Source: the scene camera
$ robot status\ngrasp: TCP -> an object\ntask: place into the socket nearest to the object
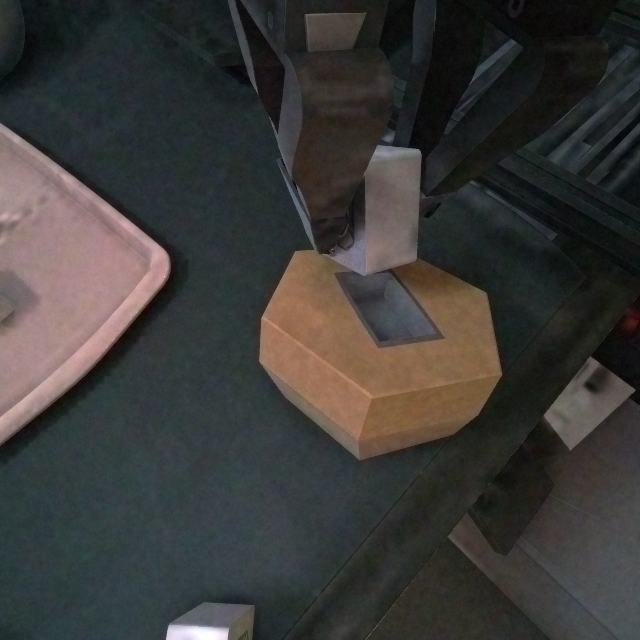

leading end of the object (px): (361, 255)
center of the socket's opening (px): (385, 303)
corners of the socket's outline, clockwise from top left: (338, 276), (391, 272), (438, 333), (378, 341)
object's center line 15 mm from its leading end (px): (360, 215)
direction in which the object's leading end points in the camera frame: [0.06, 0.88, 0.47]
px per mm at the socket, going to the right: 2.7
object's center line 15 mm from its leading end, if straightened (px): (369, 218)
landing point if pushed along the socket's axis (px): (354, 284)
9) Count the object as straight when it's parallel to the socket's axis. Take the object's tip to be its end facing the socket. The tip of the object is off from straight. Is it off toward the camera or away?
toward
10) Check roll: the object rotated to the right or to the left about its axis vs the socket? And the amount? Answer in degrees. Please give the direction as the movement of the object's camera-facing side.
10 degrees right
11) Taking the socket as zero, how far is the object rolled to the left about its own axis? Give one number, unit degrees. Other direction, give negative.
-10
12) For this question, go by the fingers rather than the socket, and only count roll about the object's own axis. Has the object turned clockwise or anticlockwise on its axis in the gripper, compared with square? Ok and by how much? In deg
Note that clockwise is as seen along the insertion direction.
7 degrees anticlockwise
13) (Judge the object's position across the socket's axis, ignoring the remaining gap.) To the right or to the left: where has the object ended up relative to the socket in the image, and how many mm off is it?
To the left, 13 mm
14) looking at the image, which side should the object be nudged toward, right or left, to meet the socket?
right
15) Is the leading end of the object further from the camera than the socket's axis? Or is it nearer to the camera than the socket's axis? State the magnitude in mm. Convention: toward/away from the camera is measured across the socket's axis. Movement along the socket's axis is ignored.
7 mm further
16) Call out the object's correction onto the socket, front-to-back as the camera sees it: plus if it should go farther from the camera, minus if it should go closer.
-7 mm
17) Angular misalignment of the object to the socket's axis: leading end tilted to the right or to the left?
right
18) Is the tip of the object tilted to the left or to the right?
The tip is tilted to the right.
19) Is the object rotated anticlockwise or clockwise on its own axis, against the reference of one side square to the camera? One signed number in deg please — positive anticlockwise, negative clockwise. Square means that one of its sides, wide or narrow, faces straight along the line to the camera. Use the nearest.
+34
